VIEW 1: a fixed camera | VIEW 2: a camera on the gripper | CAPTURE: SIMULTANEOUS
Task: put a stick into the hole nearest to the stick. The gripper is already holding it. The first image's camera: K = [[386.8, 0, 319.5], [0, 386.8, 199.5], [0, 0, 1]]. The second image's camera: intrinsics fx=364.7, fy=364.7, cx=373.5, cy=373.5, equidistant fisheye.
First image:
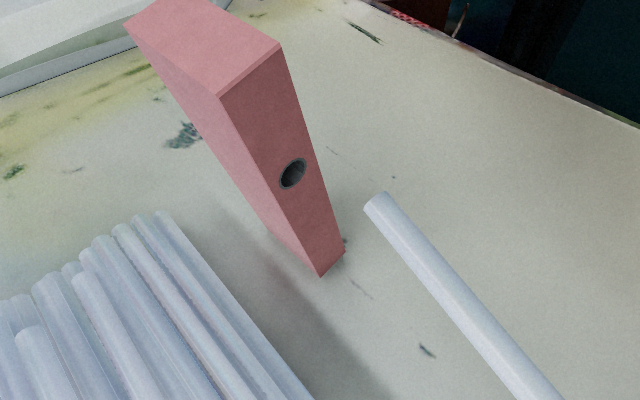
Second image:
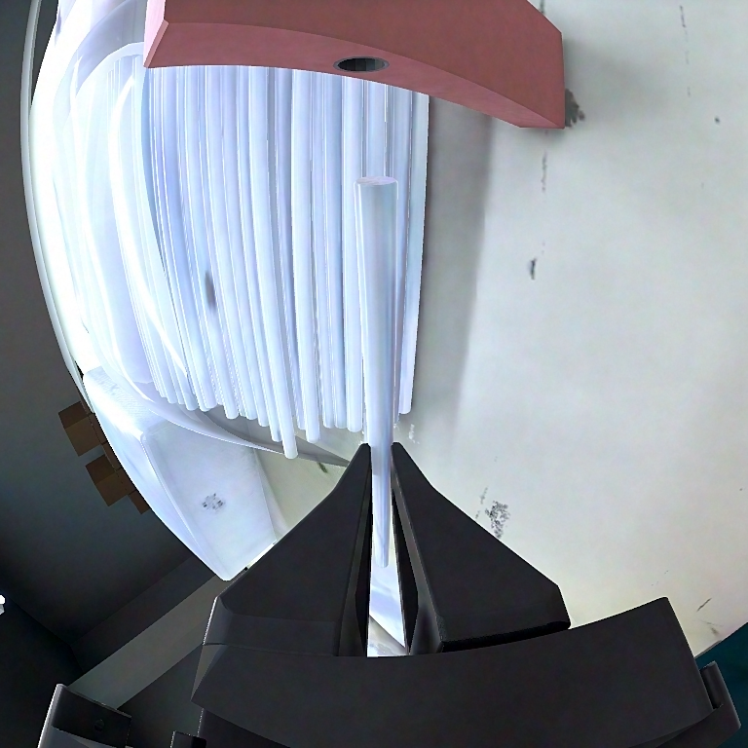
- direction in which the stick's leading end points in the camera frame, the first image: [-0.58, -0.75, 0.32]
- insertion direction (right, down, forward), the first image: [-0.70, -0.56, 0.44]
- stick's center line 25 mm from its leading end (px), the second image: [378, 297]
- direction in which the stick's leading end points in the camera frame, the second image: [-0.02, -0.72, -0.70]
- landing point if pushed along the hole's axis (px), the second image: [373, 52]
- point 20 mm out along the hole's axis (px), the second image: [362, 158]
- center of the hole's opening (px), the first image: [292, 173]

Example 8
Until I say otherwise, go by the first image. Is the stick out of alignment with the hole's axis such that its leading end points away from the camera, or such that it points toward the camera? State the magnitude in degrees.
6° toward
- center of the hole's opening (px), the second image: [361, 65]
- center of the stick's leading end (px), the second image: [375, 180]
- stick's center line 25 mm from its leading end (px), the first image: [441, 279]
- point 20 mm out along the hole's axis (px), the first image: [343, 214]

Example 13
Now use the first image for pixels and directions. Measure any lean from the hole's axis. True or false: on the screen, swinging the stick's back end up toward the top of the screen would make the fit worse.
False
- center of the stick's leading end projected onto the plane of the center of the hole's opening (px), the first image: [308, 151]
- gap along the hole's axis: 24.7 mm
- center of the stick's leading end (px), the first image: [374, 200]

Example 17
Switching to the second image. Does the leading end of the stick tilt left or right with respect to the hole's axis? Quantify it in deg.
1° left

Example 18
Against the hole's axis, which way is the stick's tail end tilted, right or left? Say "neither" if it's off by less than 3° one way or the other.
neither
